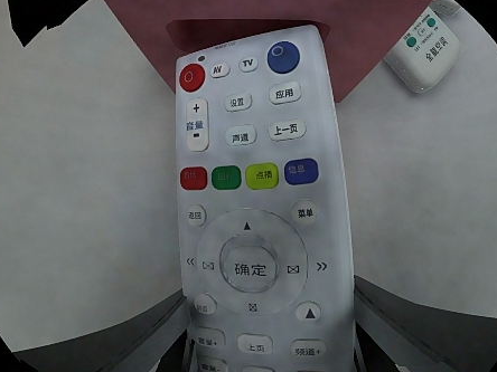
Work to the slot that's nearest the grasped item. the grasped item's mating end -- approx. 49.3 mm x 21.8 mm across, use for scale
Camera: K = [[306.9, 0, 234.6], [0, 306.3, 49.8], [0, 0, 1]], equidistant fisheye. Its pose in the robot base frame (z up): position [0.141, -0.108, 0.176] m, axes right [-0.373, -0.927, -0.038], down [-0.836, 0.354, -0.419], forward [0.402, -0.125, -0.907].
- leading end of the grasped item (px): x=247, y=46
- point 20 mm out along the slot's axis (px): x=246, y=96
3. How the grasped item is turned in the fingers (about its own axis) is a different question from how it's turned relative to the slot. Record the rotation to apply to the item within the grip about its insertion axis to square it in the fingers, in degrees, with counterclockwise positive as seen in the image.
-18°
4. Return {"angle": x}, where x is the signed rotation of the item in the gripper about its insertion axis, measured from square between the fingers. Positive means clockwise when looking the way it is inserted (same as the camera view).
{"angle": -18}
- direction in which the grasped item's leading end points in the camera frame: [-0.06, -0.90, 0.44]
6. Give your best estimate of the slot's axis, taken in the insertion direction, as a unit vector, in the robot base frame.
[0.91, -0.40, 0.00]
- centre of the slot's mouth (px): x=248, y=38
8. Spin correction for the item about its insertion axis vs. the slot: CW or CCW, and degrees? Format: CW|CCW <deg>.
CW 21
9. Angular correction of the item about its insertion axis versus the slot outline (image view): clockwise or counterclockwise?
clockwise
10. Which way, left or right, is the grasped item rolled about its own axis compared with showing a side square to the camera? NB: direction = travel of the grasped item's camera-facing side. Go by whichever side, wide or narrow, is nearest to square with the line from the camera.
left
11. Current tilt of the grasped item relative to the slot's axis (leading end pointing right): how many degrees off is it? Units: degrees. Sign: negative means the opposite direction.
-6
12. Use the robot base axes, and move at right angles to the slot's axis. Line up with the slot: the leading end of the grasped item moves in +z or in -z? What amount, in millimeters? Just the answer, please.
3.0 mm +z
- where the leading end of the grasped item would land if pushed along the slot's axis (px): x=247, y=42
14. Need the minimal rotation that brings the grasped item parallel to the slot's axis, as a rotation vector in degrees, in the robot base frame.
[0, -1, -6]
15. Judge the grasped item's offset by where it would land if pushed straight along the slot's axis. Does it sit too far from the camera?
Yes.
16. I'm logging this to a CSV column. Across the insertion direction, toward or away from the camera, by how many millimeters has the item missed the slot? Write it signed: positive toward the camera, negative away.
-3.0
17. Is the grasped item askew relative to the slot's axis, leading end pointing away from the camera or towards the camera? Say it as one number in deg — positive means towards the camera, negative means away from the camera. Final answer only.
-1
